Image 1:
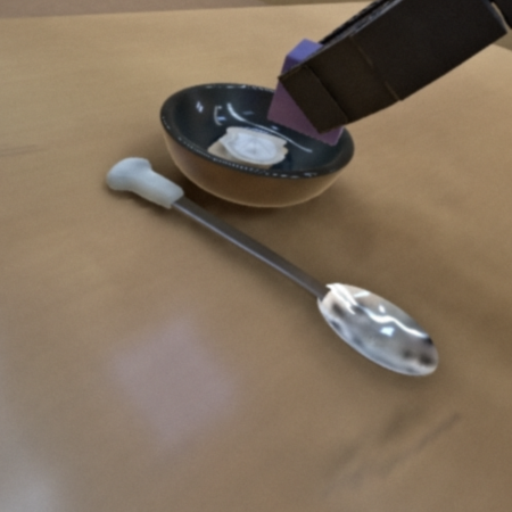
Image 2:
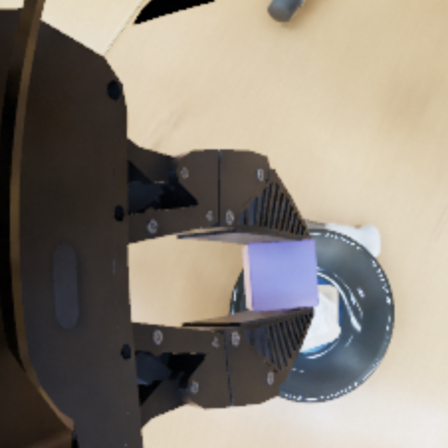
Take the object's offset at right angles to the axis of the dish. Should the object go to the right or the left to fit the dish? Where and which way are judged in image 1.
It should go to the left.
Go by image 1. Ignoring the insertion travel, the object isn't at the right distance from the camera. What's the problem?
It's too close to the camera.
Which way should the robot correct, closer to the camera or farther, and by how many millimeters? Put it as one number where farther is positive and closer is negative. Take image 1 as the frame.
+28.4 mm
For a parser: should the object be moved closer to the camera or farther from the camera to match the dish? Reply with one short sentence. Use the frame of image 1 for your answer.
It should be moved farther from the camera.
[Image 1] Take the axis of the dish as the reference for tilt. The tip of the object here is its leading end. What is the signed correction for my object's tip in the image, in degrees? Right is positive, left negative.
4°
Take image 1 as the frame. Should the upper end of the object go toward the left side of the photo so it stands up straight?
Yes
